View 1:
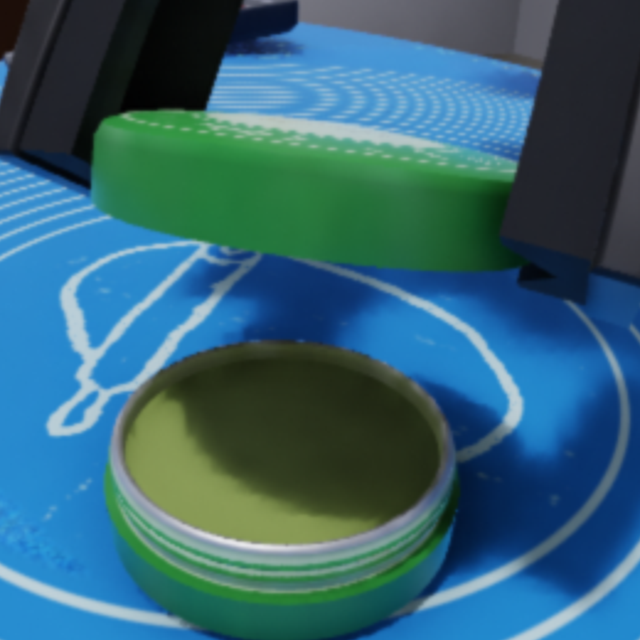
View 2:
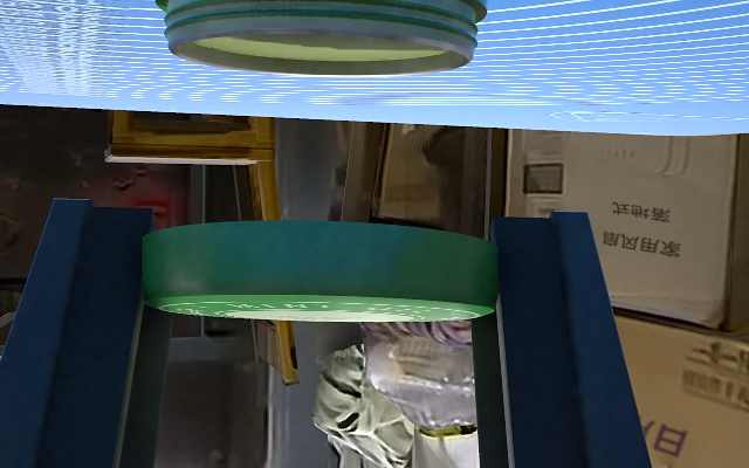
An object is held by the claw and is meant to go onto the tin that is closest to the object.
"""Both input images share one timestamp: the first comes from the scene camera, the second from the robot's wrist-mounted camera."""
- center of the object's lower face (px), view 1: [315, 211]
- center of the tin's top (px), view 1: [283, 425]
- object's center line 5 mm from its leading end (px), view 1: [321, 165]
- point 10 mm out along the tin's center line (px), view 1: [285, 353]
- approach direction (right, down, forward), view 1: [-0.05, 0.76, 0.65]
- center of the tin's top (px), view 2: [322, 59]
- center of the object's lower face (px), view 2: [322, 248]
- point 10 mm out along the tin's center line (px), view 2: [320, 133]
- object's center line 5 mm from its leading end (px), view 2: [321, 286]
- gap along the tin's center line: 25.3 mm
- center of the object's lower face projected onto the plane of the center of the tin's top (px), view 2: [326, 54]
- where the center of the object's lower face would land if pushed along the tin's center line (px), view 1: [305, 406]
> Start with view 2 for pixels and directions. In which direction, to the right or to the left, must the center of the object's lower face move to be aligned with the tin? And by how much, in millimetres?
left, 0.5 mm
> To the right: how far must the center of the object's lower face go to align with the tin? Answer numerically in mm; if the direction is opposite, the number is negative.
-0.5
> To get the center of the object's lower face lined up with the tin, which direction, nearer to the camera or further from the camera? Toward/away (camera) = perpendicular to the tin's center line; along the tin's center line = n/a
further
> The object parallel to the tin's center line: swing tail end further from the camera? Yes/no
yes
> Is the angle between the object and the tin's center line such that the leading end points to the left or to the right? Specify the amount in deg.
right, 1 degree
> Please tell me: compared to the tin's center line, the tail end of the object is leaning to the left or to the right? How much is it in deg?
left, 1 degree
